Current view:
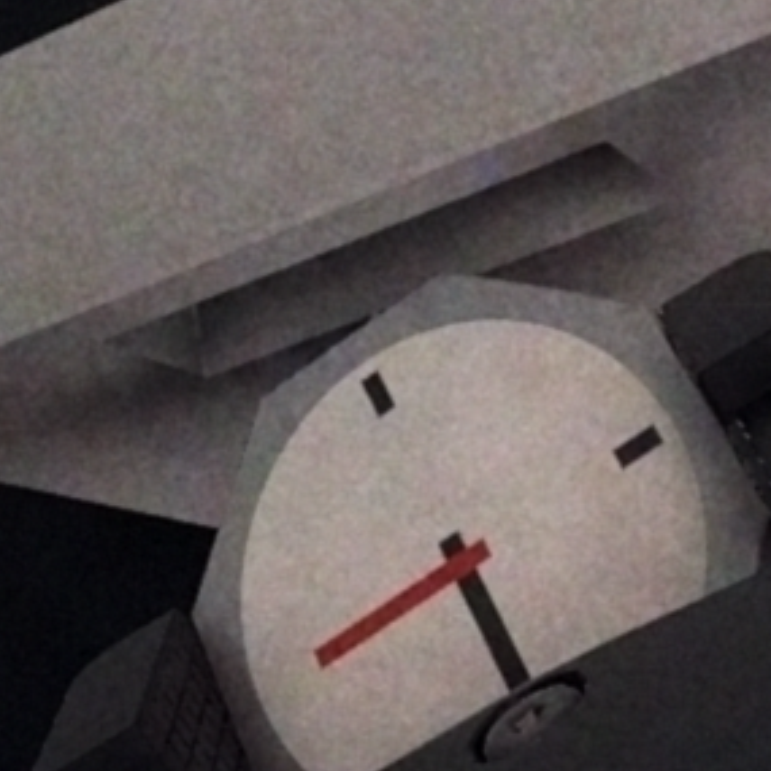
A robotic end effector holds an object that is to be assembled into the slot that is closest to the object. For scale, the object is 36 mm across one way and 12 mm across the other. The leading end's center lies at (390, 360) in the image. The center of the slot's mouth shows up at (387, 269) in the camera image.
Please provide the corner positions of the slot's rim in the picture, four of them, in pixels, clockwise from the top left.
(97, 341), (606, 140), (681, 196), (206, 377)
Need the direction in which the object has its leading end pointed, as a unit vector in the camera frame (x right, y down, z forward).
[-0.39, -0.72, 0.57]
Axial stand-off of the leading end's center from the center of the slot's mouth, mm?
5.1 mm
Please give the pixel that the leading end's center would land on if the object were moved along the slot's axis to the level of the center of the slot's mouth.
(374, 290)
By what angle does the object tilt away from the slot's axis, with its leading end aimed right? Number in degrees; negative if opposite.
-12
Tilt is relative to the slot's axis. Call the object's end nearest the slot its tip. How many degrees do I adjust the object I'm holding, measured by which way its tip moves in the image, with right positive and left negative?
12°
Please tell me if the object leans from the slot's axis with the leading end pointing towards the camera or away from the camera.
away
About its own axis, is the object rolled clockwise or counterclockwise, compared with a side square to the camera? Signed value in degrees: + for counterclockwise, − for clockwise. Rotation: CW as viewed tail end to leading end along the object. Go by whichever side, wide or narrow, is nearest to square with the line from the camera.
16
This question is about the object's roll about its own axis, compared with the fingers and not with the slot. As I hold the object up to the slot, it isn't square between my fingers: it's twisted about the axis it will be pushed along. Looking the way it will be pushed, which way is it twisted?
Counterclockwise
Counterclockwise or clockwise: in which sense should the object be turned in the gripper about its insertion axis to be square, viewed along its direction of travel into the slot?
Clockwise
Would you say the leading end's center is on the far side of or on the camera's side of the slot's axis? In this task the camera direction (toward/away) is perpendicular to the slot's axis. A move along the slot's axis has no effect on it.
far side
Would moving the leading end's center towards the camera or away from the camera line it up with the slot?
towards
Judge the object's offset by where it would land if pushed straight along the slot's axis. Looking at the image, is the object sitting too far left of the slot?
Yes
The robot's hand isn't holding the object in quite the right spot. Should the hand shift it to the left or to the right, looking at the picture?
It should shift it to the right.
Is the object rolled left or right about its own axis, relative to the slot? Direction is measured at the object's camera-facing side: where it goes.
right
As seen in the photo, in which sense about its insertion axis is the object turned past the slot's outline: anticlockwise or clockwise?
clockwise
